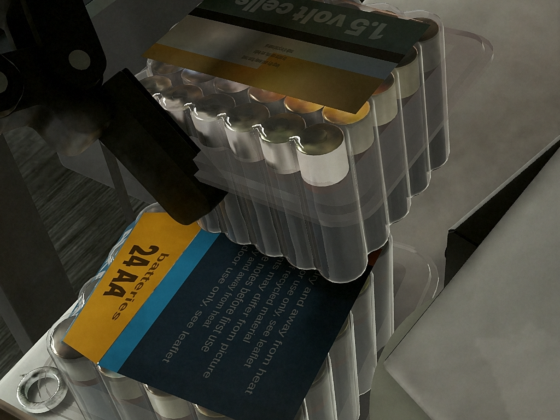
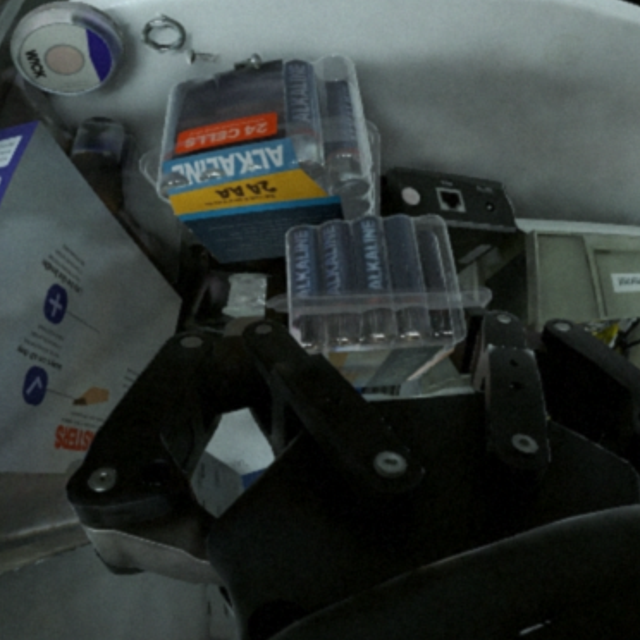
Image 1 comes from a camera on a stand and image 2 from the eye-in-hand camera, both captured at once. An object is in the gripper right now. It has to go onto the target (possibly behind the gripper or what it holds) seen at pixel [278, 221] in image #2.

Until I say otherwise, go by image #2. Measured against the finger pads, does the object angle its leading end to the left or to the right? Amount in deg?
0 deg
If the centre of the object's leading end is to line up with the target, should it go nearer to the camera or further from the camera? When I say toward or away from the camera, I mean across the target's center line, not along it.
nearer
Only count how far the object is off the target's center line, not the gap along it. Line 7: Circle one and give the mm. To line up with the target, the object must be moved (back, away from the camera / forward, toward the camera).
Forward, toward the camera, 8.8 mm
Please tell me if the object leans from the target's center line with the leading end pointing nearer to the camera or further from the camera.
further
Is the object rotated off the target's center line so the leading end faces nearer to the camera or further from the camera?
further
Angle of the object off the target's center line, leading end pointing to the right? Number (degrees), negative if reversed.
0
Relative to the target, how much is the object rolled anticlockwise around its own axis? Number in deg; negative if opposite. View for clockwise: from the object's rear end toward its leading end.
-9
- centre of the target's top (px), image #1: (222, 280)
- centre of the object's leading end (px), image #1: (301, 181)
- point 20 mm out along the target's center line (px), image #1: (210, 230)
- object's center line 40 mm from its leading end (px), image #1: (274, 57)
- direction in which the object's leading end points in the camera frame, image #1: [0.18, 0.71, 0.68]
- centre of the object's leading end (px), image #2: (358, 259)
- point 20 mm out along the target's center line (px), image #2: (280, 270)
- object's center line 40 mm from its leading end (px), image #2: (368, 359)
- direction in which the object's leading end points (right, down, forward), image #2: [-0.04, -0.93, 0.37]
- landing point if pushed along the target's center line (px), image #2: (354, 226)
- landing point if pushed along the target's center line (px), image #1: (305, 217)
